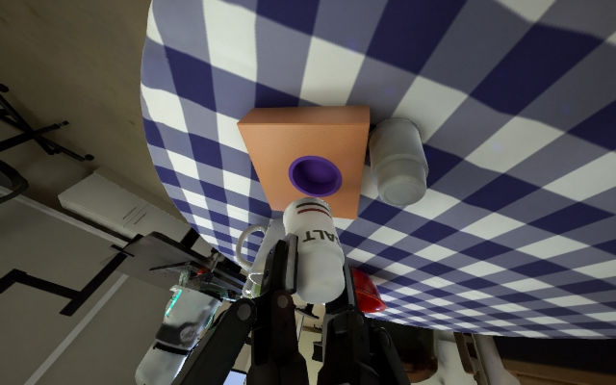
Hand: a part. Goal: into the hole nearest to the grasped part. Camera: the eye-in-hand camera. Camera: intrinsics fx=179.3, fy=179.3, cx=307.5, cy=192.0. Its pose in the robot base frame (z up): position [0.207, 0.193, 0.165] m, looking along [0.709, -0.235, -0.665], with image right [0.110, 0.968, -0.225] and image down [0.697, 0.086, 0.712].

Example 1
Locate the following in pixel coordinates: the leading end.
(307, 217)
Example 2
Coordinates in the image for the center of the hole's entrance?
(314, 178)
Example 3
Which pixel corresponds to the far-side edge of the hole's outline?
(310, 193)
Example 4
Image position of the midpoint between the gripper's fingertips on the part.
(312, 246)
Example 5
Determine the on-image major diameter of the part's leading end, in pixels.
49
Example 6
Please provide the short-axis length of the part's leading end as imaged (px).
38
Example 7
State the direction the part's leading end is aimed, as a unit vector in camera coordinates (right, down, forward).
[-0.12, -0.51, 0.85]
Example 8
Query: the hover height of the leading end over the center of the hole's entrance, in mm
37.8
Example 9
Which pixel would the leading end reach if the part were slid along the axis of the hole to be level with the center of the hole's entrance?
(315, 188)
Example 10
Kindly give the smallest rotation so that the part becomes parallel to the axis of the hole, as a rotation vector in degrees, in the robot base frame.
[21, 14, 0]
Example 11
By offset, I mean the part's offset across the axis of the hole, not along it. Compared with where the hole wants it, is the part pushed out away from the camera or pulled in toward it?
Pushed out
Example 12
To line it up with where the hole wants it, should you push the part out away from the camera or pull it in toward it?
Pull in
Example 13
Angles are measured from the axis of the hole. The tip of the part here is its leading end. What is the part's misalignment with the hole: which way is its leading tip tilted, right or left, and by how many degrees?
Left, 16 degrees
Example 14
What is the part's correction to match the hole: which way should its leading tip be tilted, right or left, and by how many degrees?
Right, 16 degrees
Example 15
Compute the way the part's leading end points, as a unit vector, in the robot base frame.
[0.24, -0.36, -0.90]
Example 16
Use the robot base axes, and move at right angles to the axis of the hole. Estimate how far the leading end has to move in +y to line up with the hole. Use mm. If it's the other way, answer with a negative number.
-0.1
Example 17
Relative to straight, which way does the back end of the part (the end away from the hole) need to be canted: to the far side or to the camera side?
Far side
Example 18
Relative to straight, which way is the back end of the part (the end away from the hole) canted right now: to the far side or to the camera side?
Camera side
